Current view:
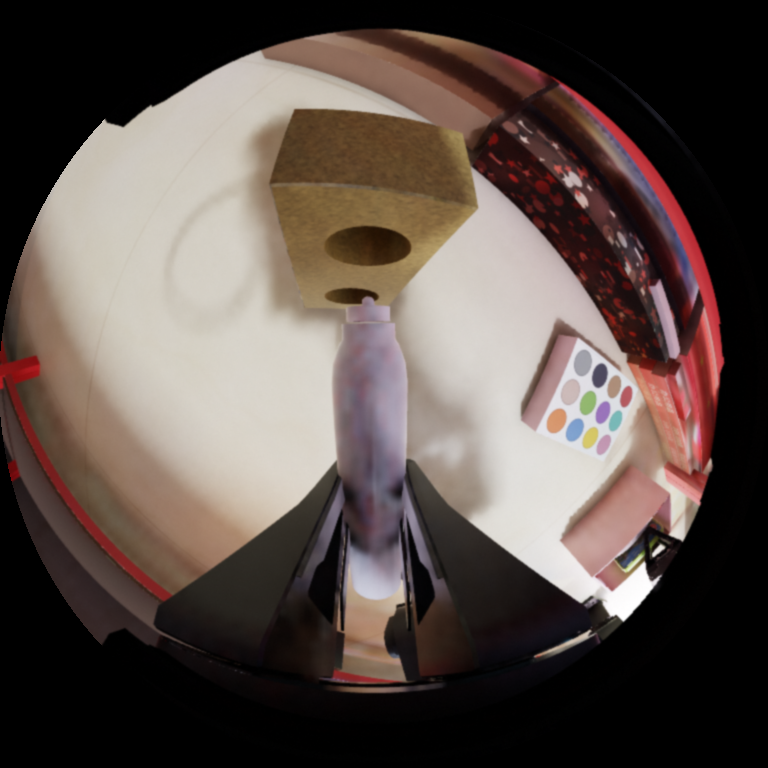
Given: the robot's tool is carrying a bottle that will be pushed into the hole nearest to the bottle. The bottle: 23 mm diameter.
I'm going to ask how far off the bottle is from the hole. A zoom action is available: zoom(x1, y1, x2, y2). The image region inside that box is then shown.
zoom(110, 210, 530, 630)
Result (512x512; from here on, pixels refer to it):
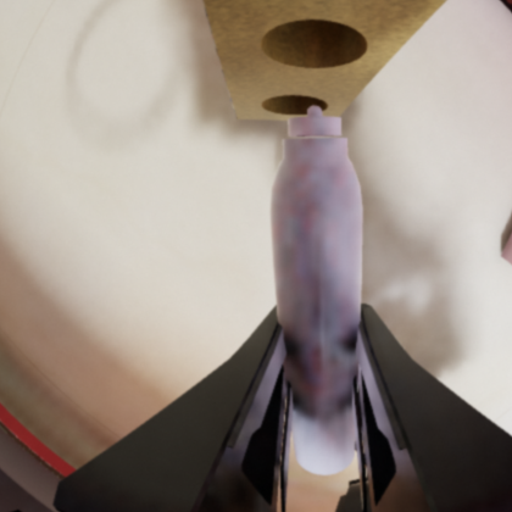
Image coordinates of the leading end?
x=314, y=105
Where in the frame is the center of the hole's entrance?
x=314, y=47
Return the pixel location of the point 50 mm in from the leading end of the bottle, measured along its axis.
x=318, y=298
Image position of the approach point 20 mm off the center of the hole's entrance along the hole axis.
x=312, y=119
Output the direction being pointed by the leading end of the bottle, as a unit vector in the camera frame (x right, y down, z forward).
[-0.01, -0.98, -0.22]
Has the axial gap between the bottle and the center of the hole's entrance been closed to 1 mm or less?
No
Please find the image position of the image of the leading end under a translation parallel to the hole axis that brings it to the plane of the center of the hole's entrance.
x=316, y=44
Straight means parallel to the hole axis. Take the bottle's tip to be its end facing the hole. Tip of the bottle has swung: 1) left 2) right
1
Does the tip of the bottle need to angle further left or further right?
Further right
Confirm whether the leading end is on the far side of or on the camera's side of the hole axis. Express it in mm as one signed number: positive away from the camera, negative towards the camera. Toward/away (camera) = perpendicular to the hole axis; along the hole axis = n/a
-1.7
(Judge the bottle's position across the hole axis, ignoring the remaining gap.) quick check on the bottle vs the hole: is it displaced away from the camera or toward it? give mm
toward the camera, 1.7 mm
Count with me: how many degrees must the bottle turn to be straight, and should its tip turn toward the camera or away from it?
11.3 degrees, away from the camera.
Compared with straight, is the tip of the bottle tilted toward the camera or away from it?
The tip is tilted 11.3° toward the camera.
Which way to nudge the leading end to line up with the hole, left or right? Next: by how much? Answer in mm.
Left, 0.5 mm
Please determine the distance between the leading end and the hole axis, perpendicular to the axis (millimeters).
1.8 mm
